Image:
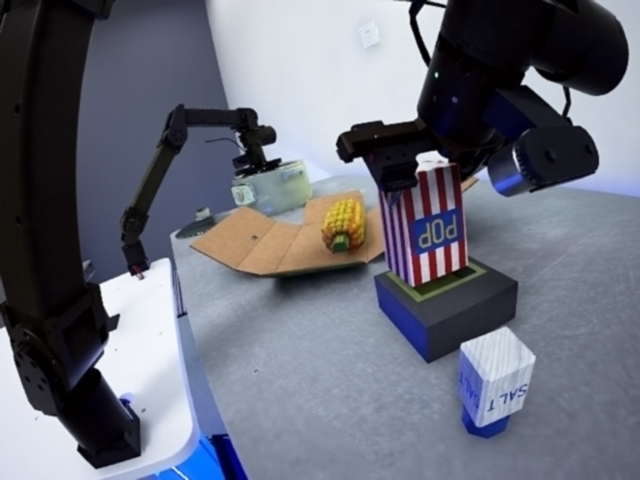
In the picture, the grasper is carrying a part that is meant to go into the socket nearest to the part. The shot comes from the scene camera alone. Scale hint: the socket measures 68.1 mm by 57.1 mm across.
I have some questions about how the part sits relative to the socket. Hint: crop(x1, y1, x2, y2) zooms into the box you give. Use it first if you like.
crop(340, 160, 520, 340)
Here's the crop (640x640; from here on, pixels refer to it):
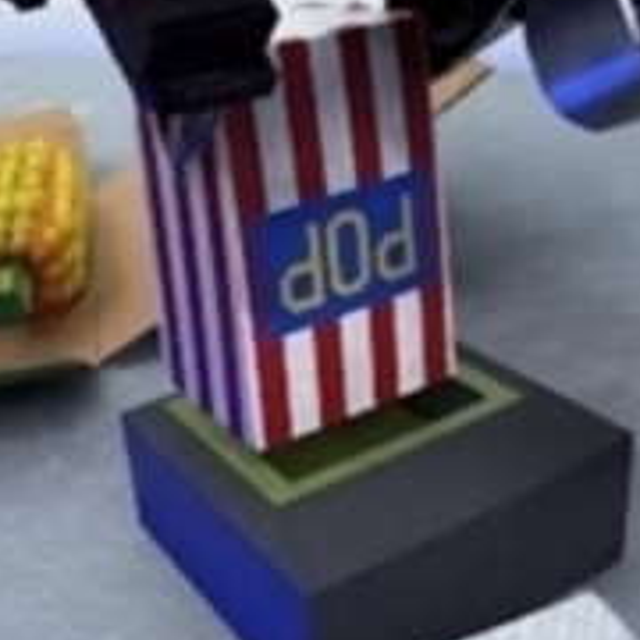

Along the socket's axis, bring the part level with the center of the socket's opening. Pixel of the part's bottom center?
(310, 407)

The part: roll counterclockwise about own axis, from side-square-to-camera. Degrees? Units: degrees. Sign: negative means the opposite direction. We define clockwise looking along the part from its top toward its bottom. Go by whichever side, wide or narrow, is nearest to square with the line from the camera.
30

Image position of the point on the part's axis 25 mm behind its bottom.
(300, 296)

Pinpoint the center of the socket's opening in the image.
(339, 401)

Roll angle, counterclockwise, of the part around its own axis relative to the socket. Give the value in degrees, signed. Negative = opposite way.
0

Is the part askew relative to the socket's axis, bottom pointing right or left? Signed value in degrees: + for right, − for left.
-1

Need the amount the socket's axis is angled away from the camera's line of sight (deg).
61

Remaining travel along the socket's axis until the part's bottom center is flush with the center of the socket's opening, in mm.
10 mm

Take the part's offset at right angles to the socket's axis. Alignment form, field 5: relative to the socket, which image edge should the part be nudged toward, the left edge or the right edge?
Right edge

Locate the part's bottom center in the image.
(307, 377)
